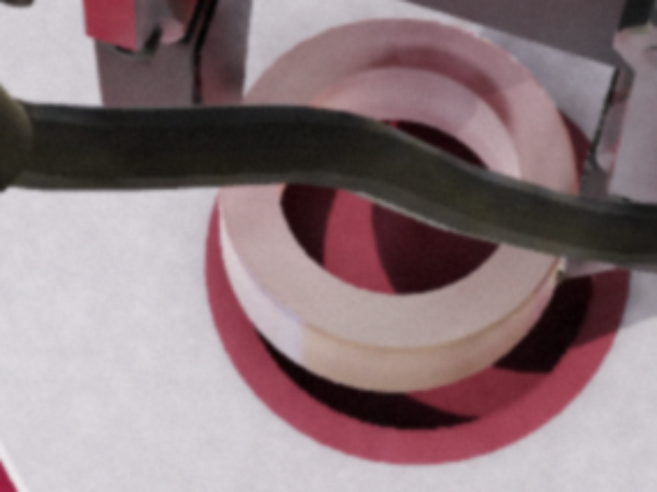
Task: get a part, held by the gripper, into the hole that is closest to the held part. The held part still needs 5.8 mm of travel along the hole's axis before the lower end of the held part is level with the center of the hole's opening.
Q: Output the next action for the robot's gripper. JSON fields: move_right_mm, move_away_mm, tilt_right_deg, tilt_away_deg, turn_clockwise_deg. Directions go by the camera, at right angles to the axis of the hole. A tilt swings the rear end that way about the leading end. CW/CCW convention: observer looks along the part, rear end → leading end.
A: {"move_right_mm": 2.7, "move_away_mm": -2.3, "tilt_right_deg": -4, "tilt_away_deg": -1, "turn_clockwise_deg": 0}

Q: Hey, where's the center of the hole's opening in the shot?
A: (417, 258)

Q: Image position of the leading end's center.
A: (393, 227)

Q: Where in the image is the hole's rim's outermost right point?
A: (594, 242)

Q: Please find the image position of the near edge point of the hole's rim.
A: (432, 429)

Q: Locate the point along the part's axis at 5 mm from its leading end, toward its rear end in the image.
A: (394, 213)

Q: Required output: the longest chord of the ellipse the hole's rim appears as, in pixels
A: 355 px

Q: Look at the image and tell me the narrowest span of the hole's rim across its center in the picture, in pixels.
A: 335 px

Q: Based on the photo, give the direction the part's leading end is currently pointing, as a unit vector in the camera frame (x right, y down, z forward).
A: [-0.04, 0.33, 0.94]

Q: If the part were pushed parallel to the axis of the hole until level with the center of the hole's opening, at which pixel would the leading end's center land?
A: (394, 242)

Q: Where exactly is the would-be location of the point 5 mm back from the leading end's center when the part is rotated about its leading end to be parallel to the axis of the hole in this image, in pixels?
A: (391, 215)
